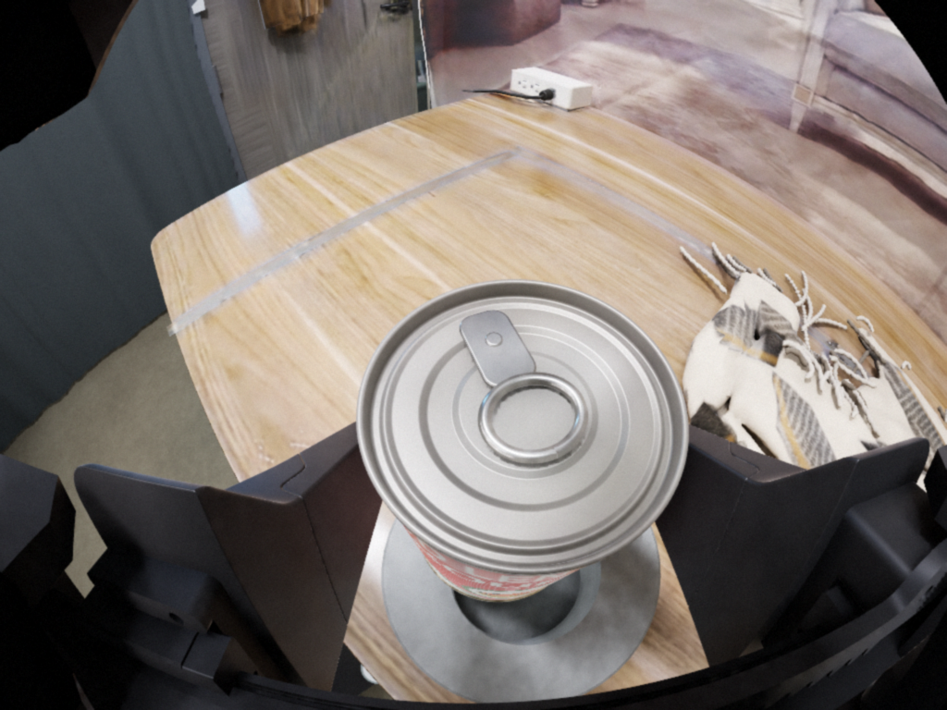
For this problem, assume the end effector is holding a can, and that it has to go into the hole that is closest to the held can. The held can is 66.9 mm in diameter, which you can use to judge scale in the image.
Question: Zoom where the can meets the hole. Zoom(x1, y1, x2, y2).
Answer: zoom(310, 280, 740, 710)
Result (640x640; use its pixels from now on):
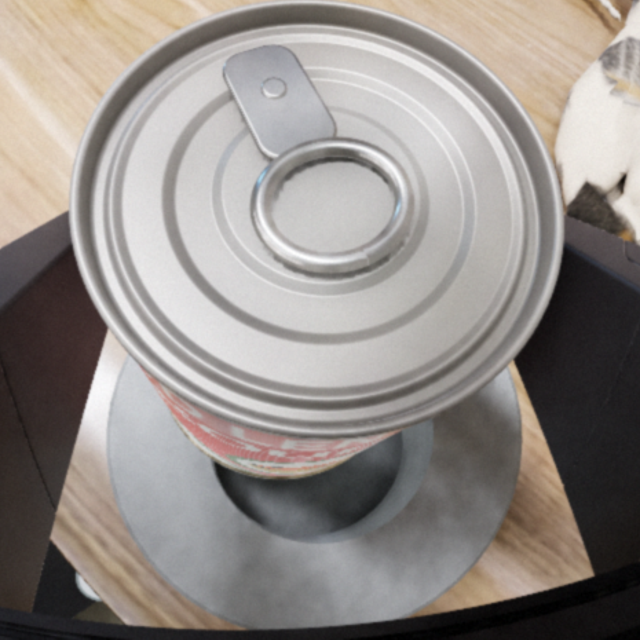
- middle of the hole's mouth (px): (323, 433)
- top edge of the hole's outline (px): (318, 327)
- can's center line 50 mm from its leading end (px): (295, 304)
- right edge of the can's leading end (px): (397, 356)
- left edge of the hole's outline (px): (207, 434)

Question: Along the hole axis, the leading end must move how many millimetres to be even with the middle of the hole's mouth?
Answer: Hard to tell from nearly end-on: about 9 to 29 mm. A side view would help.
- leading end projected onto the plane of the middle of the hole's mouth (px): (276, 372)

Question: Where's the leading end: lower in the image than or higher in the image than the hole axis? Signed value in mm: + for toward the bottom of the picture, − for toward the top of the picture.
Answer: -19

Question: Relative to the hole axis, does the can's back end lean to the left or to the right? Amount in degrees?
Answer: 0°

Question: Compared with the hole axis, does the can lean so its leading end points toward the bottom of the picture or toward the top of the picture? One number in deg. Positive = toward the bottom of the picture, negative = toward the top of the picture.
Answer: +1

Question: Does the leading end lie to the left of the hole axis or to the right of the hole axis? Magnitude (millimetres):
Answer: left, 13 mm

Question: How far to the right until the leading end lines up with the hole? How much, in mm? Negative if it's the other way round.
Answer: +13
